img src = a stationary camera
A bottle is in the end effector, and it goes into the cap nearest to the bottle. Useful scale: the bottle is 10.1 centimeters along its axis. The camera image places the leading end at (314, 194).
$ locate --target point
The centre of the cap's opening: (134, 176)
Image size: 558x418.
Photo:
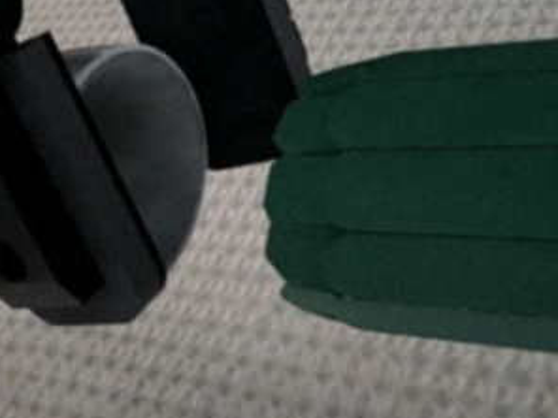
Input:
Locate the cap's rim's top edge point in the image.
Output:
(144, 58)
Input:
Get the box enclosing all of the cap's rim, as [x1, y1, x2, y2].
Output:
[58, 59, 200, 287]
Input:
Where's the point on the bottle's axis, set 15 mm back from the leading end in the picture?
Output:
(443, 196)
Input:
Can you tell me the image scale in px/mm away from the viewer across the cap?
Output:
4.1
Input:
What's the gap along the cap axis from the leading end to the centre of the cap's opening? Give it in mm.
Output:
29.7 mm
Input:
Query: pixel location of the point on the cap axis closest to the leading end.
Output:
(321, 185)
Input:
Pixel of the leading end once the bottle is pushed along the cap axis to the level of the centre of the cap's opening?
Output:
(127, 183)
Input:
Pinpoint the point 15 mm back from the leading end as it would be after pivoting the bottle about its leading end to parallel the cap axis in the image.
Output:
(438, 201)
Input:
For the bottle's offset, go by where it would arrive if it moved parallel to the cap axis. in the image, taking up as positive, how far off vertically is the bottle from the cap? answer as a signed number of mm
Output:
-1.1 mm
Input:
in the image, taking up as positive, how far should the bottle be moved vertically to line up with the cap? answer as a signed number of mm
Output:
+1.1 mm
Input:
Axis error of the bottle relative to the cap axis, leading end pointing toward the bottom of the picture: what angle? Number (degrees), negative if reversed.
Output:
2
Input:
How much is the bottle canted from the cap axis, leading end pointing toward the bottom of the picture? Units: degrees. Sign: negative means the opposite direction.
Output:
2
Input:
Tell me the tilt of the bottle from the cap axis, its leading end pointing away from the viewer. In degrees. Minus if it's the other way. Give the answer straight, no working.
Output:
-4
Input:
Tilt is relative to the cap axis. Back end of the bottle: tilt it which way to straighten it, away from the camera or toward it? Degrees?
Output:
Toward the camera, 4°
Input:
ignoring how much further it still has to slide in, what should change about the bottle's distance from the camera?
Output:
make it farther
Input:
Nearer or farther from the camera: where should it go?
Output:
farther
